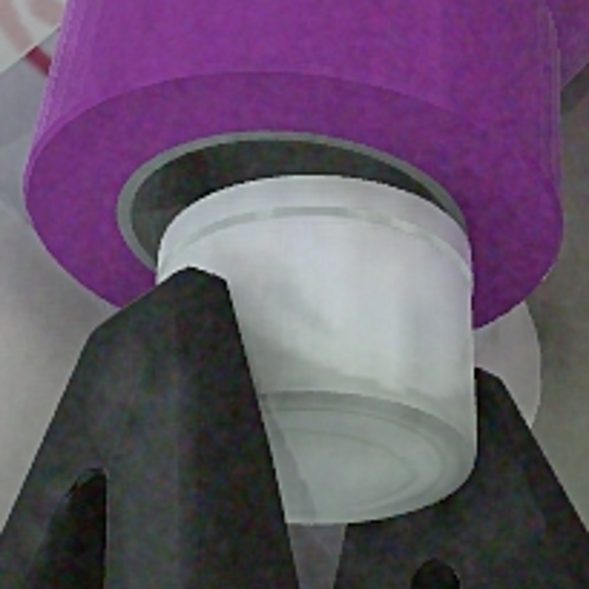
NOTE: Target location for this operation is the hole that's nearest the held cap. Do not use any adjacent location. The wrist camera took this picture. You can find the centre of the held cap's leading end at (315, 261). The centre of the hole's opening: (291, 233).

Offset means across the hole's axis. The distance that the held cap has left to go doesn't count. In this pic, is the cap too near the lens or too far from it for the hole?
Too far

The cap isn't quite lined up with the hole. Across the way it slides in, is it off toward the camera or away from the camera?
away

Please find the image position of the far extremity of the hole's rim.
(285, 311)

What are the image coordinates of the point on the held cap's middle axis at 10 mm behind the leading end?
(313, 370)

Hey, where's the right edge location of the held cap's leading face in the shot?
(469, 268)

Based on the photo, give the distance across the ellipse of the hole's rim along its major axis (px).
325

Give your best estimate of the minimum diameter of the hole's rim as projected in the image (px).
170

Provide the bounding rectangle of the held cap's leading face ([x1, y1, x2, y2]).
[160, 175, 470, 334]

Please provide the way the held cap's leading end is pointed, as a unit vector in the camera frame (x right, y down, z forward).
[0.00, -0.77, 0.64]

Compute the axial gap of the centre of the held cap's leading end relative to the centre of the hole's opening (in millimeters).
1.4

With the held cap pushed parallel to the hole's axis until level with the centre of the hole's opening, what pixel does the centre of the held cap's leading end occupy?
(317, 247)

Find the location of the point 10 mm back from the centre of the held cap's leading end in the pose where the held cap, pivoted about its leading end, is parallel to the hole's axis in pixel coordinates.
(305, 370)
